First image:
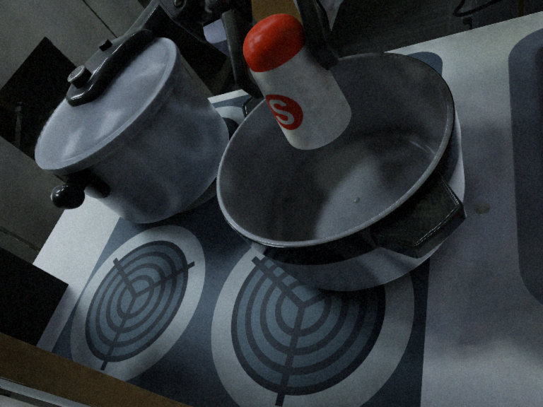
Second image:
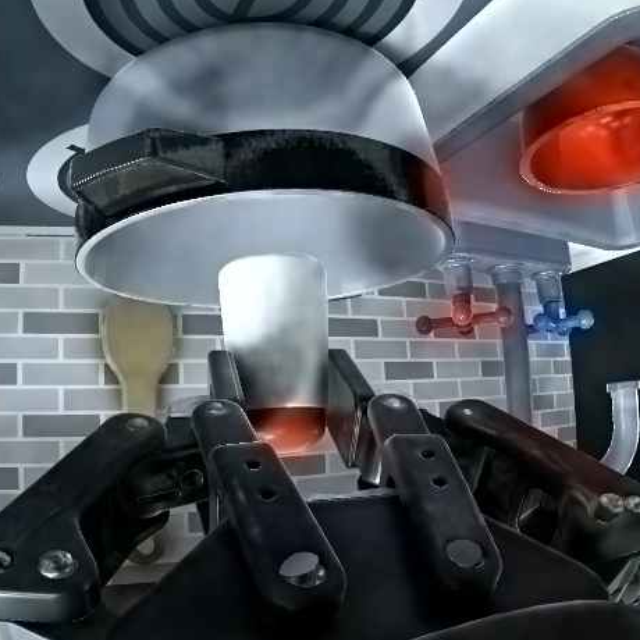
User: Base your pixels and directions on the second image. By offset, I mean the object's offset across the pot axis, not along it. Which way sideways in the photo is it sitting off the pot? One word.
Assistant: right

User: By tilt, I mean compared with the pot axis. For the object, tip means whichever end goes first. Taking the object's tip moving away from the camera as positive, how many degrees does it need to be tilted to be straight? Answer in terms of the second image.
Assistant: -4°

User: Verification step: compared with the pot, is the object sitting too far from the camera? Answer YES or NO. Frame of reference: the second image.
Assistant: NO
